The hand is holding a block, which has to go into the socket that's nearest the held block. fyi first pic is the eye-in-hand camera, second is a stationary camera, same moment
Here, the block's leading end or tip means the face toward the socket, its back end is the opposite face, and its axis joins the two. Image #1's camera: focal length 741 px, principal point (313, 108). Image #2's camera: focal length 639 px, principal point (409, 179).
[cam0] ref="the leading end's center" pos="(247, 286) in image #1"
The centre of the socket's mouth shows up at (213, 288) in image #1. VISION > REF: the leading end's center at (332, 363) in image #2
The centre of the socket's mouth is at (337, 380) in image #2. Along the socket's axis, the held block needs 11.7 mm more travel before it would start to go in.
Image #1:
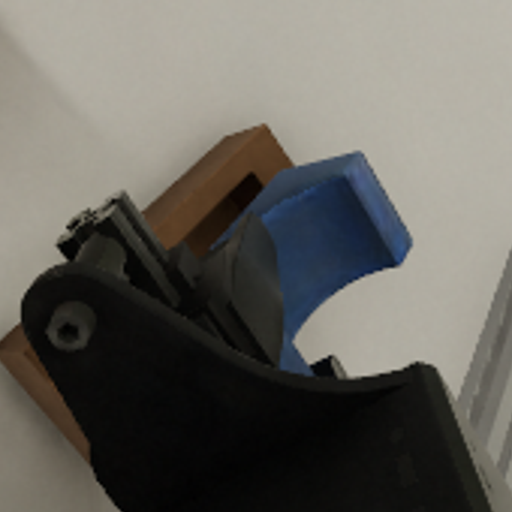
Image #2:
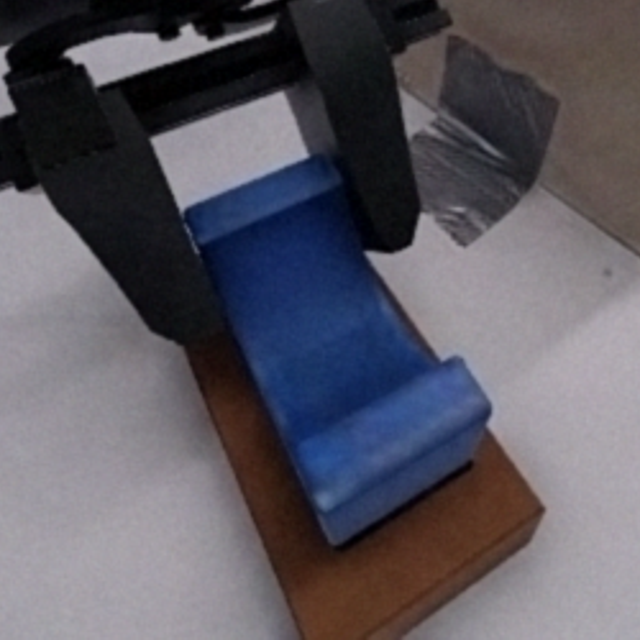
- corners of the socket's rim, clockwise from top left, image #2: (220, 308), (336, 256), (476, 465), (338, 555)
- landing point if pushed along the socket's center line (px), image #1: (221, 287)
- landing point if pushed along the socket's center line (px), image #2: (335, 390)
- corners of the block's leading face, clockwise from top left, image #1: (278, 168), (331, 254), (209, 427), (135, 328)
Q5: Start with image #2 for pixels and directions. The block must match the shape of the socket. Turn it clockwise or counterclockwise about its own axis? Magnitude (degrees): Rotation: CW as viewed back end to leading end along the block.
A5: 1° counterclockwise
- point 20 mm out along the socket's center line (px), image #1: (259, 285)
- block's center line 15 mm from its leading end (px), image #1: (290, 281)
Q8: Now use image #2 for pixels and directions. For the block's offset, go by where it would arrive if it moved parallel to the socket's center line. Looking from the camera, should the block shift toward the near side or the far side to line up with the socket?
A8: Far side
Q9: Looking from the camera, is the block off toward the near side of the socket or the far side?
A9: Near side
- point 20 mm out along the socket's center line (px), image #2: (331, 331)
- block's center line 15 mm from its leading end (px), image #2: (327, 332)
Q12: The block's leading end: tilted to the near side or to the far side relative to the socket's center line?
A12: far side
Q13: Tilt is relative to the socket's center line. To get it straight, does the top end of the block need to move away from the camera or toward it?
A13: Away
